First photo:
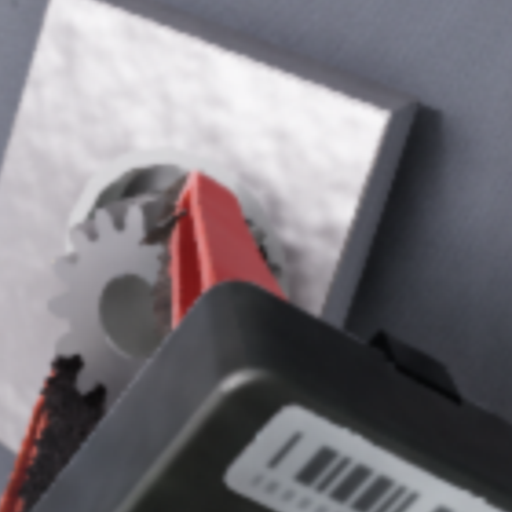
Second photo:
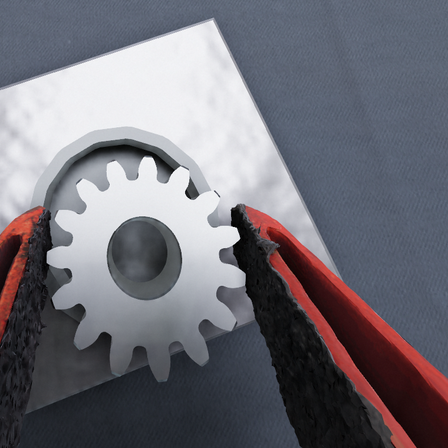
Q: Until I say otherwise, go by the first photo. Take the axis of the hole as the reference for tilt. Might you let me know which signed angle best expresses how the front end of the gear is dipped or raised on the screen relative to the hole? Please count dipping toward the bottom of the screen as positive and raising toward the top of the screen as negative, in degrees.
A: +2°
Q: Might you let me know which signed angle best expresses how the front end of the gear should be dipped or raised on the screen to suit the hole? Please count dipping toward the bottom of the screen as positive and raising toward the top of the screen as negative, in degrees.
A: -2°
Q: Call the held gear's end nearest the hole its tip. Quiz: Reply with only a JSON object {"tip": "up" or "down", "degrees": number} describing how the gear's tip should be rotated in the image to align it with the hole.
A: {"tip": "up", "degrees": 2}
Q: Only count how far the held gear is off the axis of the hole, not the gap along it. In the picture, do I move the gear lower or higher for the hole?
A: Move it higher in the picture.
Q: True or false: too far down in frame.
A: True
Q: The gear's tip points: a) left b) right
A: b
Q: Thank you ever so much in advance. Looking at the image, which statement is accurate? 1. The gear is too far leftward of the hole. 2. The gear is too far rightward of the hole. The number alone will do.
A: 2
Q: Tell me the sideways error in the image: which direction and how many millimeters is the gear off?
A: Right, 8.0 mm
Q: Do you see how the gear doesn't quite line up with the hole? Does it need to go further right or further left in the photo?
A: It needs to go further left.
